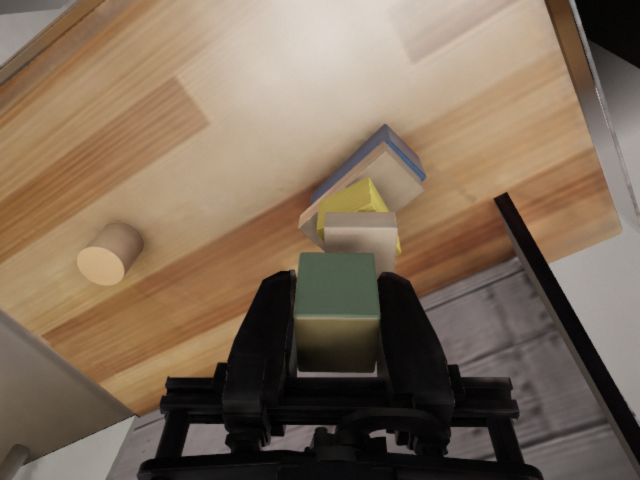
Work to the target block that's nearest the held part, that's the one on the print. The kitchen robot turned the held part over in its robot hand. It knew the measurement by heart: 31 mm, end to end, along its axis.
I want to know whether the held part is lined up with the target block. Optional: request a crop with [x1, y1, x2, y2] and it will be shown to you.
[230, 160, 450, 380]
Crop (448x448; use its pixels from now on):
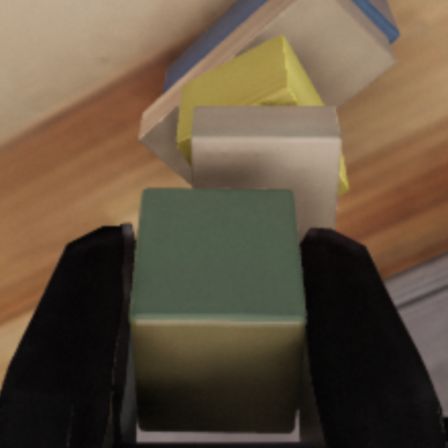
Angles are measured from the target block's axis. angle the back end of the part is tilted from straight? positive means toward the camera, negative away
-9°
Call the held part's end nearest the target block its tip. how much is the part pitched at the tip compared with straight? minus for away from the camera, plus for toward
+9°
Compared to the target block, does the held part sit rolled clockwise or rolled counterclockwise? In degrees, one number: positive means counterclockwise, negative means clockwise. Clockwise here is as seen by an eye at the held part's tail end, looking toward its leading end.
-1
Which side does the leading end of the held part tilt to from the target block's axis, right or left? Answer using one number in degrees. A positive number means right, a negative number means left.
-1
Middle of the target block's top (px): (264, 203)
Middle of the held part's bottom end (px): (217, 245)
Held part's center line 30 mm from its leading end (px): (216, 377)
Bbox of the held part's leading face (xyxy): [140, 184, 294, 300]
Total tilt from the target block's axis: 9°
